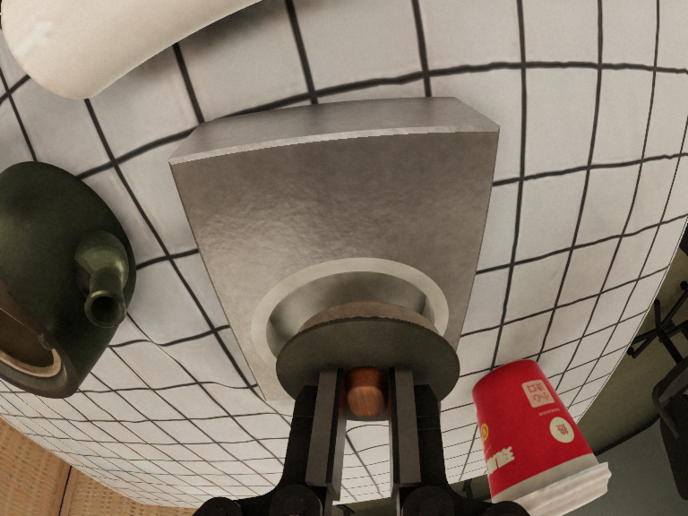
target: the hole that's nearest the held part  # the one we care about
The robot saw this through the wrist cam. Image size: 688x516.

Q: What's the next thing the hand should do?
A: Tilt the held part's back end 9° right, pivoting on its leading end. Move the held part 4.9 mm left and 0.6 mm closer to the camera. Then push it straight in.

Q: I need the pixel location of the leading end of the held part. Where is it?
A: (368, 352)

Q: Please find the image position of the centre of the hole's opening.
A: (351, 336)

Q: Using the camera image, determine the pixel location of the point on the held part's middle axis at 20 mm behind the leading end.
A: (367, 401)

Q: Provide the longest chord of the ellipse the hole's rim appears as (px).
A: 170 px

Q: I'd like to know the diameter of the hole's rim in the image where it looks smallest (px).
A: 109 px

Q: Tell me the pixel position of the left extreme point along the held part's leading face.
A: (296, 353)

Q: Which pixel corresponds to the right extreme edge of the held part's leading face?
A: (442, 347)

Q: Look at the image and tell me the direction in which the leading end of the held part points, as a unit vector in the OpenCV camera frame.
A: [0.06, -0.61, 0.79]

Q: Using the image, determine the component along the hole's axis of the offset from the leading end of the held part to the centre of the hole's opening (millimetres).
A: 7.6 mm
